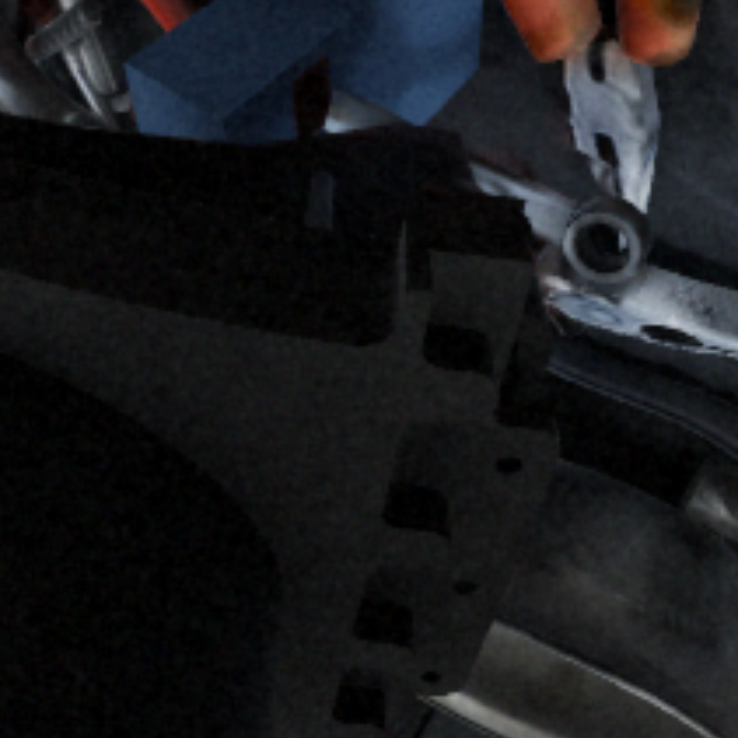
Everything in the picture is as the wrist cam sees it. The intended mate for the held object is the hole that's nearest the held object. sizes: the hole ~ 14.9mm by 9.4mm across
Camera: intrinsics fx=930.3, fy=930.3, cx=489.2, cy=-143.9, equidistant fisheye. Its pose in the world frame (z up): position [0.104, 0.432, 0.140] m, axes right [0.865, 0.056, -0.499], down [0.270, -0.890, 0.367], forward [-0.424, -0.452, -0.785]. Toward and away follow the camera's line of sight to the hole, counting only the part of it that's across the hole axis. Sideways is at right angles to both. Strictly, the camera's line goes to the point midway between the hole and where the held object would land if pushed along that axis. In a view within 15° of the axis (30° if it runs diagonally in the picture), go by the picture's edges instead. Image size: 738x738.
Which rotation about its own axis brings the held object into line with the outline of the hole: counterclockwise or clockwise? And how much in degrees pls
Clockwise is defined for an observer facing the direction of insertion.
Can't tell exactly from this view: probably between 7° clockwise and 28° counterclockwise. I'd look again from closer, or from another side.
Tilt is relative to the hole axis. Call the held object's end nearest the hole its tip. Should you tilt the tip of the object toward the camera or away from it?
away
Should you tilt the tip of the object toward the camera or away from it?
away
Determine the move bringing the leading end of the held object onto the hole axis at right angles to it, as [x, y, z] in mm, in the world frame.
[0.0, 3.0, 3.6]
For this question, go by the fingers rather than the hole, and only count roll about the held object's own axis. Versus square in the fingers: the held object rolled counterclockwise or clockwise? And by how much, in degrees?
Unclear from this view: probably between 25° clockwise and 11° counterclockwise. A closer look or another angle would help.
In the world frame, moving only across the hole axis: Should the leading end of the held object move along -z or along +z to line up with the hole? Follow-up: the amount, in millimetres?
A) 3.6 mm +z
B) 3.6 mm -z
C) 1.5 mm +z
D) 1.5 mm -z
A
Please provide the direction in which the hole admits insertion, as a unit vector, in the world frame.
[-1.00, 0.00, 0.00]
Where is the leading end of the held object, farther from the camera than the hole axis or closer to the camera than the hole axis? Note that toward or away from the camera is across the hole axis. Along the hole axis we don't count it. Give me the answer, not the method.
Farther
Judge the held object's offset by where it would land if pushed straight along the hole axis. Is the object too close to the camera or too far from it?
Too far
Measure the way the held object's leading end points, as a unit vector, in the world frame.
[-1.00, 0.08, 0.04]
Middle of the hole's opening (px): [312, 102]
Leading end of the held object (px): [333, 107]
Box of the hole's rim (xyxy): [294, 59, 329, 143]
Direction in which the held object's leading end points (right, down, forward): [-0.88, -0.33, 0.35]
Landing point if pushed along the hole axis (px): [324, 103]
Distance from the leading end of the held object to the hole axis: 4.7 mm
